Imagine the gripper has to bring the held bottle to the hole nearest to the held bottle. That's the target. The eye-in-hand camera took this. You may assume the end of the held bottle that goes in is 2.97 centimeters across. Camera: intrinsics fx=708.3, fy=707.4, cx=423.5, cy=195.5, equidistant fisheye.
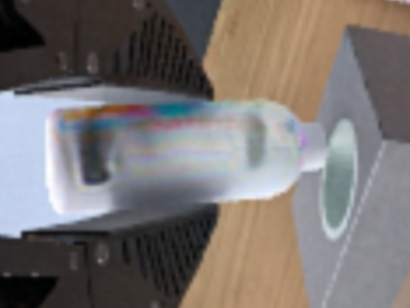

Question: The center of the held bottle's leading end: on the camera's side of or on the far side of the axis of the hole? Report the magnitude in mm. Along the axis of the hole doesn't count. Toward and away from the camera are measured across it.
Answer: Unclear from this view: somewhere between 1 mm to the far side and 17 mm to the far side. I'd look again from closer, or from another side.

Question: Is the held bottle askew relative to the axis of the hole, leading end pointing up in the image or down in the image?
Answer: Up

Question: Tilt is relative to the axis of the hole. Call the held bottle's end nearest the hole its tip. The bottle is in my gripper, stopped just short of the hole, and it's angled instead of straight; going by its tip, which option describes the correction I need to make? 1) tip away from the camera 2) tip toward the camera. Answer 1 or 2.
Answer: 2

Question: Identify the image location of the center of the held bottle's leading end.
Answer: (316, 145)

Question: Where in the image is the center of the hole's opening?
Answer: (337, 179)

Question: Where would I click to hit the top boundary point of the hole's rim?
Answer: (343, 128)

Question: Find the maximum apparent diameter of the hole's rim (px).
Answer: 101

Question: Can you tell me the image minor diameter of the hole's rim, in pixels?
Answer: 29

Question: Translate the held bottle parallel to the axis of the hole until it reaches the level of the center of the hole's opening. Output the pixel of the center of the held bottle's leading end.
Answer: (332, 147)

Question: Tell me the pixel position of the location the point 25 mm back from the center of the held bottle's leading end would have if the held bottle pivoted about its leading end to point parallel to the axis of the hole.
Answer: (242, 137)
